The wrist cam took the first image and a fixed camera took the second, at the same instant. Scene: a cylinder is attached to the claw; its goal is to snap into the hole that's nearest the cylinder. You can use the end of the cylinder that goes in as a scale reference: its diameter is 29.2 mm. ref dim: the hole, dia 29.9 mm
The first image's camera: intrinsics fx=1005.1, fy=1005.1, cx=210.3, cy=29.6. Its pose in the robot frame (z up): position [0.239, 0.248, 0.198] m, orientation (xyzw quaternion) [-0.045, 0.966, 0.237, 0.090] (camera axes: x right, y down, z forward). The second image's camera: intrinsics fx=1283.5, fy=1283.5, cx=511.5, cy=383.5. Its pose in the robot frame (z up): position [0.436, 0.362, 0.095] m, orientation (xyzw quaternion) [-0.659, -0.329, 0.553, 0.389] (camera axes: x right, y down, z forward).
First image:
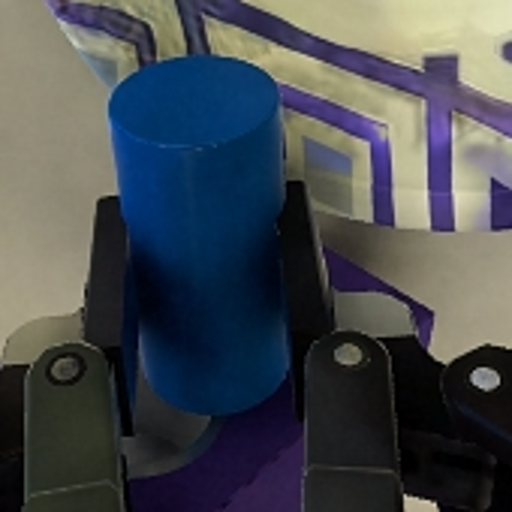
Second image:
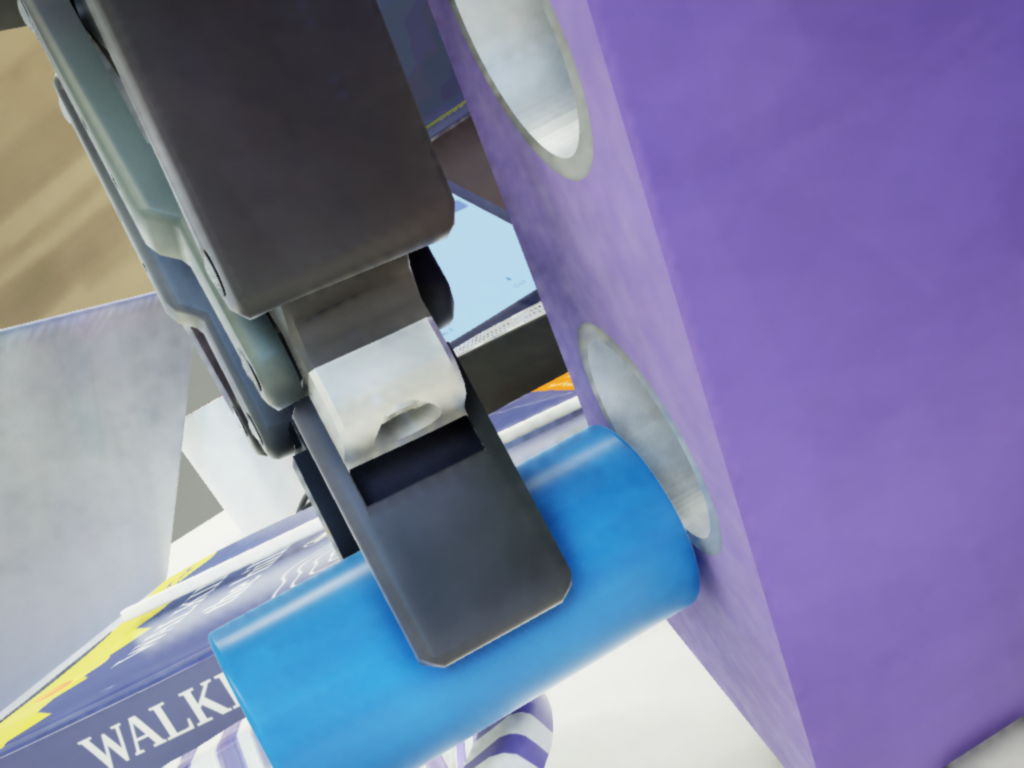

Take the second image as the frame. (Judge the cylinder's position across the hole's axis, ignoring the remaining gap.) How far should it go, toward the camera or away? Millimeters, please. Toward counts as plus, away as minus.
+15 mm

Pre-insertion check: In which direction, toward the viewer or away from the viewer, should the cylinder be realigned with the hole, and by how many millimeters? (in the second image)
Toward the viewer, 15 mm

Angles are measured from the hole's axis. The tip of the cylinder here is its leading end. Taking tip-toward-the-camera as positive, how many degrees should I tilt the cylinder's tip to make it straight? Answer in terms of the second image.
7 degrees

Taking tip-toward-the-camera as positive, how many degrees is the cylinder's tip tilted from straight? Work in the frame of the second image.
-7 degrees

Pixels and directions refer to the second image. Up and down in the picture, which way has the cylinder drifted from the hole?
Down

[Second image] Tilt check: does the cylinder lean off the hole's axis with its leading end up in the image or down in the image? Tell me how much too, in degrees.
0°

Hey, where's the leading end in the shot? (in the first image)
x=216, y=357

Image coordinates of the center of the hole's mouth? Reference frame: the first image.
x=134, y=397

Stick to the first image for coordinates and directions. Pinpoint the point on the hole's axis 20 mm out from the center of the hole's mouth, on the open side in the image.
x=135, y=318

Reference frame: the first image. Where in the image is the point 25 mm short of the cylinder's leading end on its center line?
x=207, y=258

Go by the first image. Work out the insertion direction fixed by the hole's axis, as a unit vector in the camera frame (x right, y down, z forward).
[-0.04, 0.88, 0.47]

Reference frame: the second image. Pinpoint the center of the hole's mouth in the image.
x=646, y=439

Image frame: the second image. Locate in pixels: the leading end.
x=641, y=512

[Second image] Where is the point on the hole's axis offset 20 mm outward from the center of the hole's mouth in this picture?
x=515, y=514

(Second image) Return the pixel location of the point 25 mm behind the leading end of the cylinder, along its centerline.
x=491, y=599

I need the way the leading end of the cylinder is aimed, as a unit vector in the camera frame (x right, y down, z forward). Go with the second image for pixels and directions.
[0.85, -0.45, 0.26]

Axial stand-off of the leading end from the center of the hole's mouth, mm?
3 mm

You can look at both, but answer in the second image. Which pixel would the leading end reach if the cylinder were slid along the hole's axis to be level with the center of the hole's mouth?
x=656, y=503

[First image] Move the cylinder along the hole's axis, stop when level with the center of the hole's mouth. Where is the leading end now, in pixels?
x=216, y=366

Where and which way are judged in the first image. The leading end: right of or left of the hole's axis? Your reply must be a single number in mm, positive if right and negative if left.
15

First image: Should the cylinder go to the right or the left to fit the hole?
It should go to the left.
